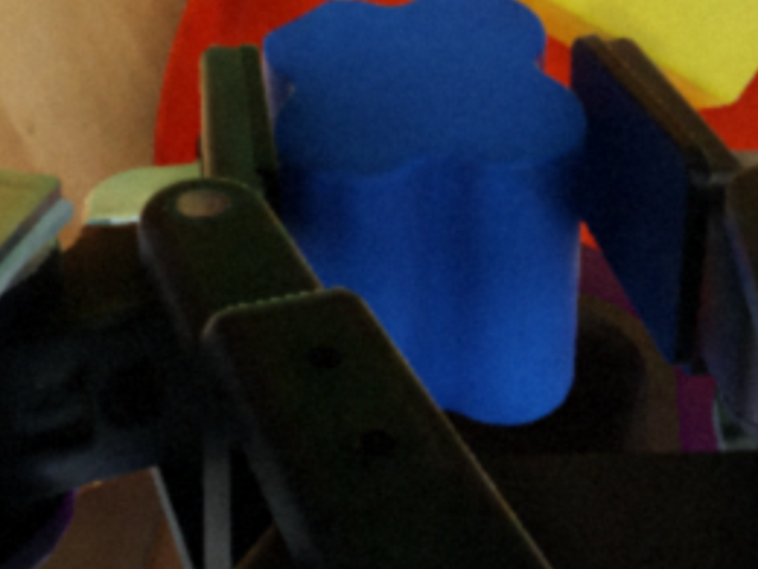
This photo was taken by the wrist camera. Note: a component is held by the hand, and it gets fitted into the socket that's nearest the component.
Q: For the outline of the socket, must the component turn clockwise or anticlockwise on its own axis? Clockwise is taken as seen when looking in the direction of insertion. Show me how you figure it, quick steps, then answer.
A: Across its leading end, its midline runs from (283, 329) to (552, 308)
Matched to the socket, that would run from (286, 296) to (557, 342)
So it's rolled about 19° anticlockwise
=> Clockwise
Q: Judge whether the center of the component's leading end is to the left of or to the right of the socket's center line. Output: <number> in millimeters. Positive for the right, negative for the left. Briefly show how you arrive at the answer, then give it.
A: Leading end at (417, 318), socket at (506, 368)
Gap along the axis ≈ 5.8 mm
Pushed straight in, it lands at (409, 355)
Its miss has a component of 97.3 px to the left
Scale that way ≈ 7.83 px/mm
Offset = 97.3 / 7.83 = 12.4 mm
=> -12.4
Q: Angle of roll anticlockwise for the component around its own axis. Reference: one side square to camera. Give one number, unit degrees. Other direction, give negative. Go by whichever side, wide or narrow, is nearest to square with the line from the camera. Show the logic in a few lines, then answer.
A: Across its leading end, its midline runs from (283, 329) to (552, 308)
Square to the camera, that would run from (283, 311) to (556, 326)
So it's rolled about 10° anticlockwise
=> +10
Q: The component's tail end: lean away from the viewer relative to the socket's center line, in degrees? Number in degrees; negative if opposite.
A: -11
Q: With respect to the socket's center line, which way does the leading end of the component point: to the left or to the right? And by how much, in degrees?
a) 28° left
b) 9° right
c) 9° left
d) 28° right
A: b
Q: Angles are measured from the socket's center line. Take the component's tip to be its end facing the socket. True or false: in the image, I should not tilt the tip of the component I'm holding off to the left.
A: False
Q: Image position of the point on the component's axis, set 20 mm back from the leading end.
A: (416, 200)
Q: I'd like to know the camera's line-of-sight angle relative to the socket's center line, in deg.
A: 54
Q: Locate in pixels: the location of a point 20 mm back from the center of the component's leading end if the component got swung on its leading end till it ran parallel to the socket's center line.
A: (446, 188)
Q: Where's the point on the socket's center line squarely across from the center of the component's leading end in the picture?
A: (514, 332)
